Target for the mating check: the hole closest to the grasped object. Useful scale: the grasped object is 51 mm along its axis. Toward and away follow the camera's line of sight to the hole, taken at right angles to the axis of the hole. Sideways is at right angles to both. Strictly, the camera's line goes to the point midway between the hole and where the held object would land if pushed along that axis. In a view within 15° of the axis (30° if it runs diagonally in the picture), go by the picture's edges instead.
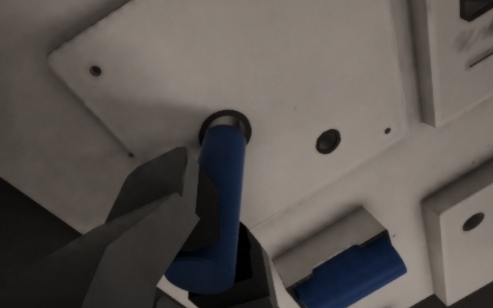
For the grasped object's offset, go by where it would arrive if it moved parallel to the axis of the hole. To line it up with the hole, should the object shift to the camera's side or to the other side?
the other side
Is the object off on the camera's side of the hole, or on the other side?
the camera's side
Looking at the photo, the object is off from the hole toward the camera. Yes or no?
Yes
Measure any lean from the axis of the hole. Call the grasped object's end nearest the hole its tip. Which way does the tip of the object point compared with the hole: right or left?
Right
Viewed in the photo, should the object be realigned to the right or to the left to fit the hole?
Right
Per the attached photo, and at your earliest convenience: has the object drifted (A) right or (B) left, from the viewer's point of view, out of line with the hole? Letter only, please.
B
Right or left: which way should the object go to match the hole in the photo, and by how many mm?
Right, 1 mm
